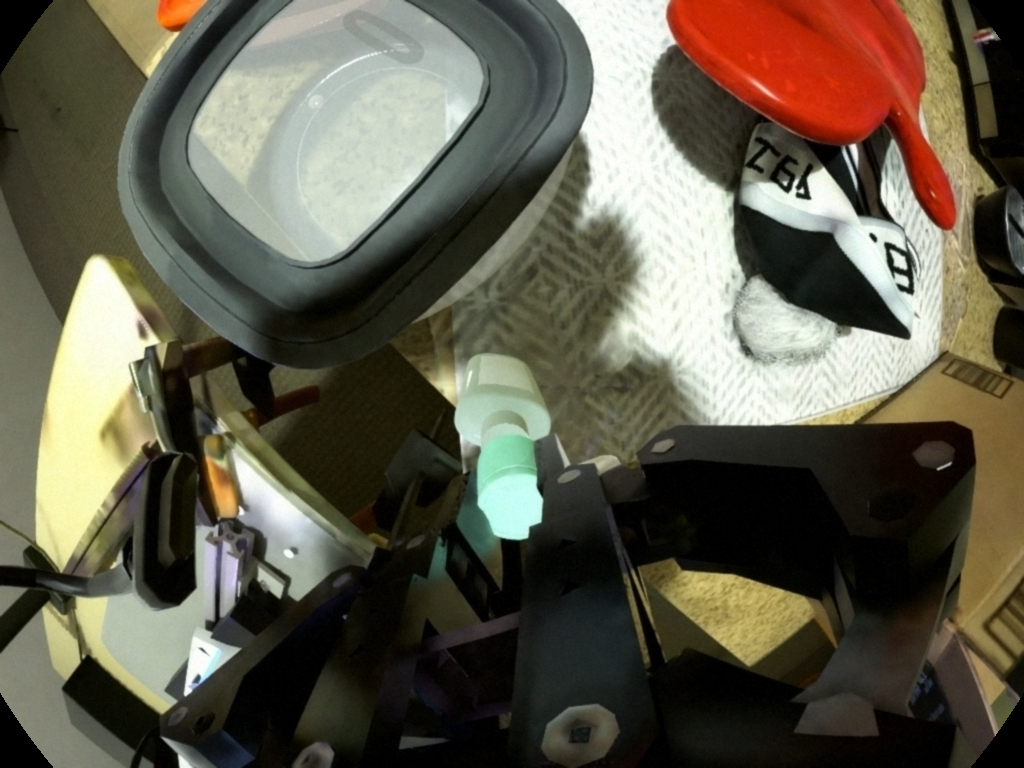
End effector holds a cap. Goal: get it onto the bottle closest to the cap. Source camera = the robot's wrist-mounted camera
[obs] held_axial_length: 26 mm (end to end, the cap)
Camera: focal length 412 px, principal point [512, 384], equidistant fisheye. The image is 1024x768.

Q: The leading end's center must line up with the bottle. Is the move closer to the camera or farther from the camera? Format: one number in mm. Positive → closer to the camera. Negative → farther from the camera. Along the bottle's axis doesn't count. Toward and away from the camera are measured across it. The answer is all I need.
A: 2.6
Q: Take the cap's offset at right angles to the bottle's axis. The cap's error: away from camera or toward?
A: Away from the camera.
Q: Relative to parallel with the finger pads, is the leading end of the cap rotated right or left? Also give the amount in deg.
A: 0 deg
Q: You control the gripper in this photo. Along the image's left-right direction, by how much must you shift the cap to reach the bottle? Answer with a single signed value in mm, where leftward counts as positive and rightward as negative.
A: +1.4 mm
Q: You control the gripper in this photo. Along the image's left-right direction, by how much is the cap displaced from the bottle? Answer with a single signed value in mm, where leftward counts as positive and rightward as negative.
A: -1.4 mm
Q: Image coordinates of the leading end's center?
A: [511, 465]
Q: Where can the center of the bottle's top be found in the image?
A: [505, 446]
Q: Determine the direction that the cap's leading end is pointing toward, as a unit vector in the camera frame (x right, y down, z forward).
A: [-0.07, -0.30, 0.95]
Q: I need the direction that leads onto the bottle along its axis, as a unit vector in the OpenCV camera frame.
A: [-0.05, -0.28, 0.96]
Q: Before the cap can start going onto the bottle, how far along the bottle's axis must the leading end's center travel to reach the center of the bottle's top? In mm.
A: 9.2 mm
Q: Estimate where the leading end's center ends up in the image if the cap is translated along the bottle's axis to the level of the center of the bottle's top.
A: [510, 453]
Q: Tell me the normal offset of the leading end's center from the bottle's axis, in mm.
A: 3.0 mm
